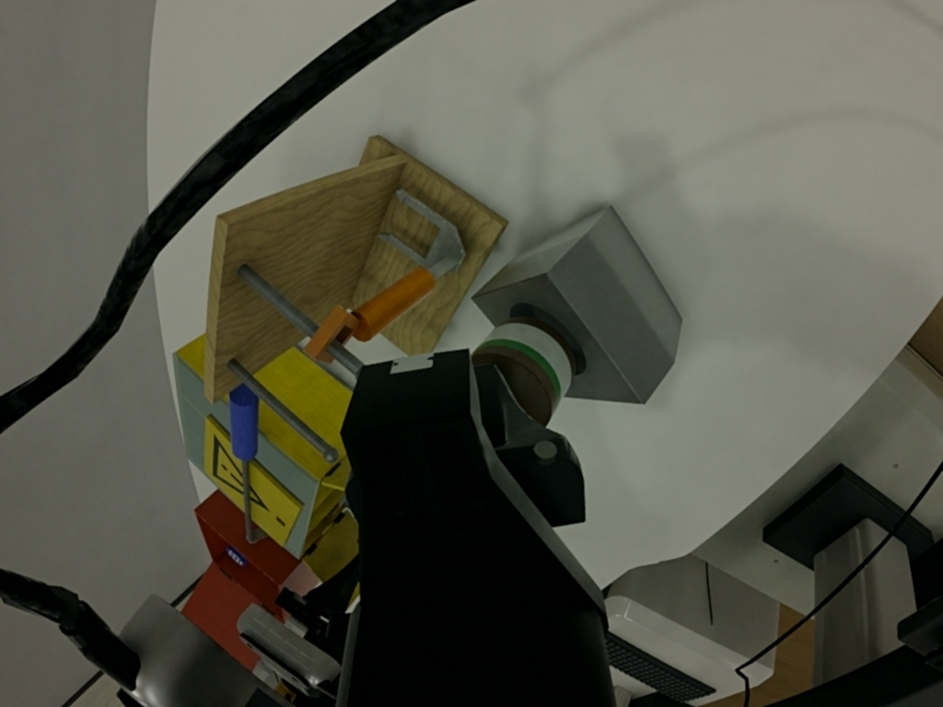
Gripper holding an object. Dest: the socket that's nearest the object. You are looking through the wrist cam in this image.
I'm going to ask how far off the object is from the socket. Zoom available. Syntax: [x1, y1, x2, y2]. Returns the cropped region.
[470, 270, 610, 410]
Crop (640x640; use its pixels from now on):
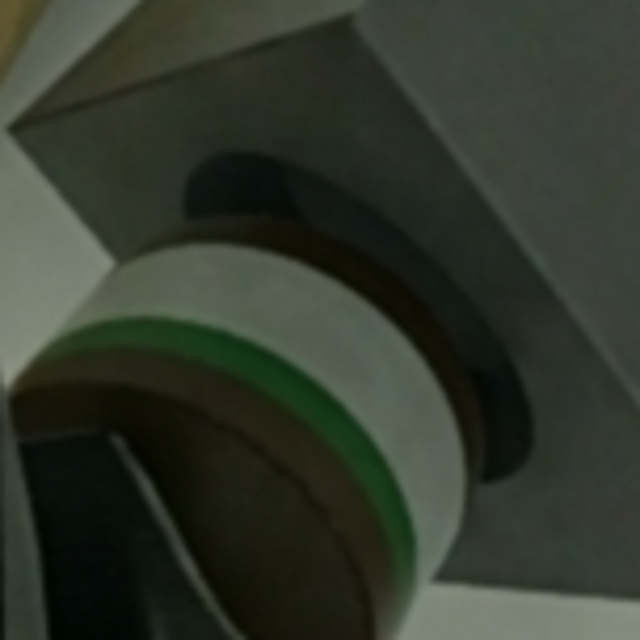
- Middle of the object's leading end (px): [285, 396]
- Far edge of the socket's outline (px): [295, 385]
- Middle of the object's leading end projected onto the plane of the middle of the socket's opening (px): [354, 322]
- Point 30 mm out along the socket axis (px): [157, 534]
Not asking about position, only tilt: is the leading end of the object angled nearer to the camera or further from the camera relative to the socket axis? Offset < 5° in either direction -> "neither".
Further
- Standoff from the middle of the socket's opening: 10.9 mm
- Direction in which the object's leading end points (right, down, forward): [0.46, -0.52, 0.72]
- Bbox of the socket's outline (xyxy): [183, 151, 534, 483]
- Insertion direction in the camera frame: [0.67, -0.68, 0.30]
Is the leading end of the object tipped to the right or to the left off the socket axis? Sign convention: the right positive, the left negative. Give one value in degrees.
-5
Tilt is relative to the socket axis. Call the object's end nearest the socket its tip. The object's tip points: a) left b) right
a
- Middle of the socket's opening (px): [352, 323]
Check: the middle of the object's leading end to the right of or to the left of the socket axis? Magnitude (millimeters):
0.1 mm right
